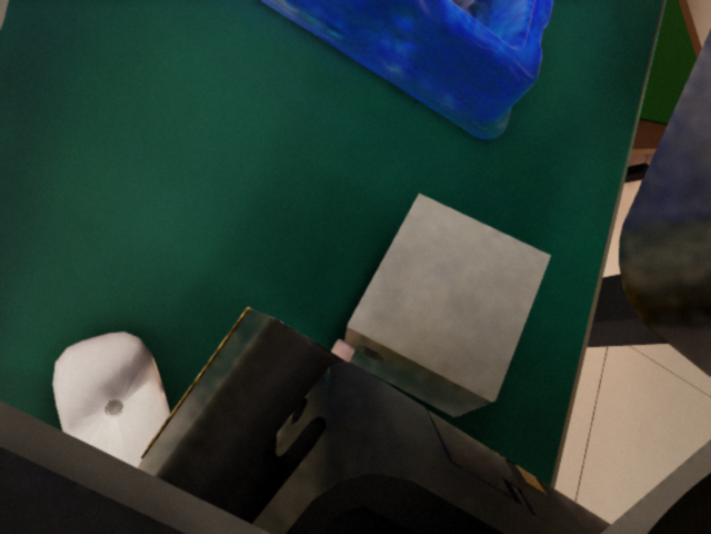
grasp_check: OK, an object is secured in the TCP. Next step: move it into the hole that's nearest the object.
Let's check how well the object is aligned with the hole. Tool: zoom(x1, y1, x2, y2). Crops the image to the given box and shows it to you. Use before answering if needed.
zoom(300, 280, 420, 400)
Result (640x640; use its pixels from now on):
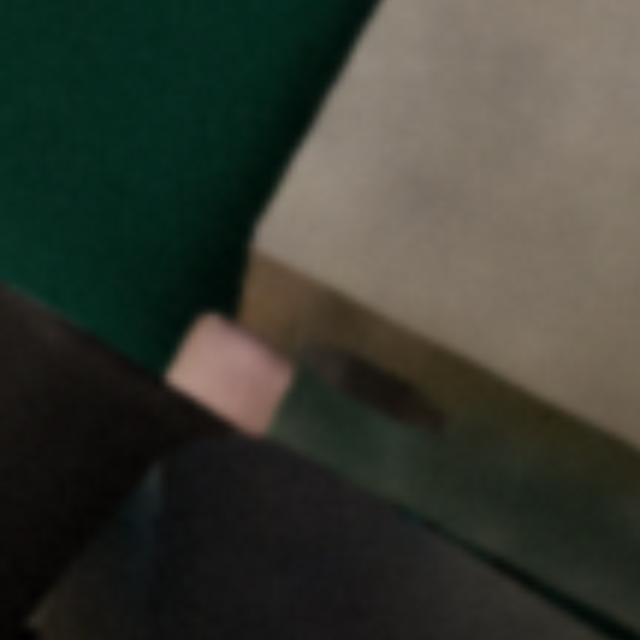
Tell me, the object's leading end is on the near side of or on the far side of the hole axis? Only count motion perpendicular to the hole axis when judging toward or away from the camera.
Near side
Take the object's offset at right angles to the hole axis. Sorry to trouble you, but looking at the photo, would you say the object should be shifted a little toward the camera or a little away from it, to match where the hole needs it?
away
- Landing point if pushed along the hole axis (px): [266, 310]
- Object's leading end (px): [250, 339]
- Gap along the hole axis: 1.6 mm
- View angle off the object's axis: 80°
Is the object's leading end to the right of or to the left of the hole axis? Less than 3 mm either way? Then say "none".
Left
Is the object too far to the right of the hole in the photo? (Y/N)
N
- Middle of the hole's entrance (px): [372, 386]
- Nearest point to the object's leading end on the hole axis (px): [357, 415]
